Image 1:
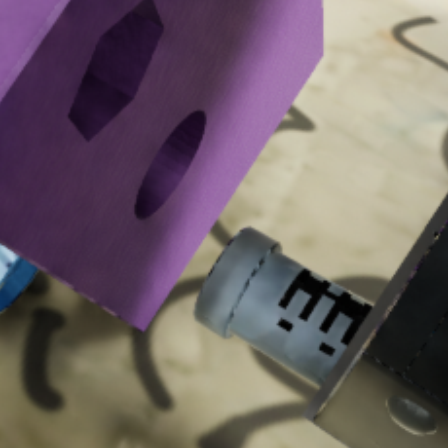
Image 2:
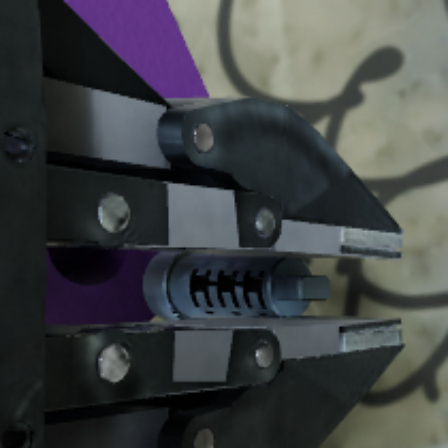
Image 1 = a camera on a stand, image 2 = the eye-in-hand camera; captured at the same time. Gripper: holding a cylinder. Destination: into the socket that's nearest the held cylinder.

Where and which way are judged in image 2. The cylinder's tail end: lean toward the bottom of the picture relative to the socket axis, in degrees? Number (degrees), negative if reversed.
0
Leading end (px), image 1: (221, 273)
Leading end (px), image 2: (173, 285)
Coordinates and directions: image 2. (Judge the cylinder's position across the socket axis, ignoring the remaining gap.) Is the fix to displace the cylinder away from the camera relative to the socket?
No
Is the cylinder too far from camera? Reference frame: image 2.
Yes
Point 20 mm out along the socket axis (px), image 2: (183, 243)
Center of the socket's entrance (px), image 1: (171, 165)
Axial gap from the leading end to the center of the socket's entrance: 14.3 mm
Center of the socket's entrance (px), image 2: (89, 241)
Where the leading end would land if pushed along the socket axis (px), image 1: (133, 218)
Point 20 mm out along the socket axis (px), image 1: (296, 240)
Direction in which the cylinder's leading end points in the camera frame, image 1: [-0.82, -0.47, 0.33]
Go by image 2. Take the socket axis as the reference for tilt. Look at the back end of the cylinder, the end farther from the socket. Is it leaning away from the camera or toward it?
Toward it
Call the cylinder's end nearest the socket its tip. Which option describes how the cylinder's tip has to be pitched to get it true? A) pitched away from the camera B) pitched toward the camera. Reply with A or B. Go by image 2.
B
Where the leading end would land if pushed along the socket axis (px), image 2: (108, 283)
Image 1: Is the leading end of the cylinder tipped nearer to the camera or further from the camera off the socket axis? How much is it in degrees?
Further, 1°
